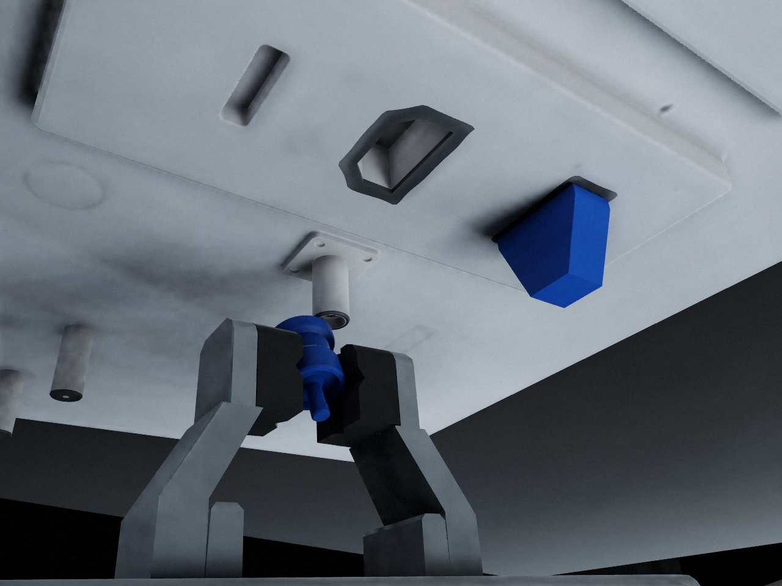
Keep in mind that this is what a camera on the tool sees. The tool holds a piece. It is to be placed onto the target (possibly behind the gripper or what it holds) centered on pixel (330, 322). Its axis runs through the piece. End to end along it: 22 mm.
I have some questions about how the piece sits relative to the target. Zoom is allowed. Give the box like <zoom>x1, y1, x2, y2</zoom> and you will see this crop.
<zoom>180, 250, 400, 470</zoom>
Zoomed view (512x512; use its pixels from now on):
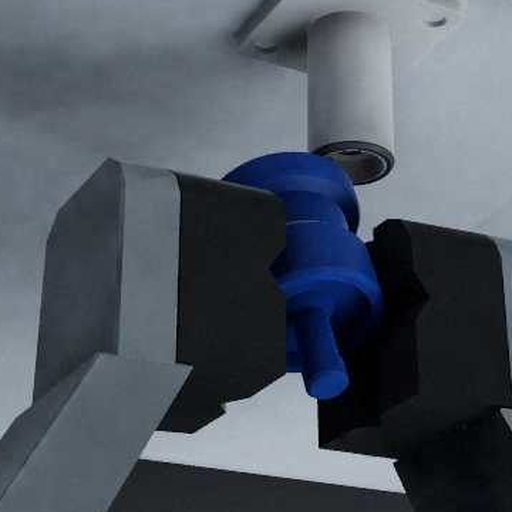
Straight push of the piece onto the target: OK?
No. Swing the piece's tail end 11.8° left and 19.0° to the far side, pivoting on its leading end. Shift the piece 6.9 mm right. Then guide it straight on.
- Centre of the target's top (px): x=350, y=167
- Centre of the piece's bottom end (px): x=278, y=206
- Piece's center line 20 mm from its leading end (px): x=322, y=368
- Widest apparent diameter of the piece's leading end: 157 px
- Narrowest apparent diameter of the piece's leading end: 109 px
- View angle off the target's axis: 62.0°
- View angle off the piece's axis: 45.2°
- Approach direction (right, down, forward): [-0.06, -0.86, 0.51]
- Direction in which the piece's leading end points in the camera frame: [-0.29, -0.64, 0.72]
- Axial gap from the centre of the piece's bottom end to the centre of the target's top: 4.0 mm
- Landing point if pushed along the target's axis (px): x=278, y=168
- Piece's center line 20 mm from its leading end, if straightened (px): x=275, y=411
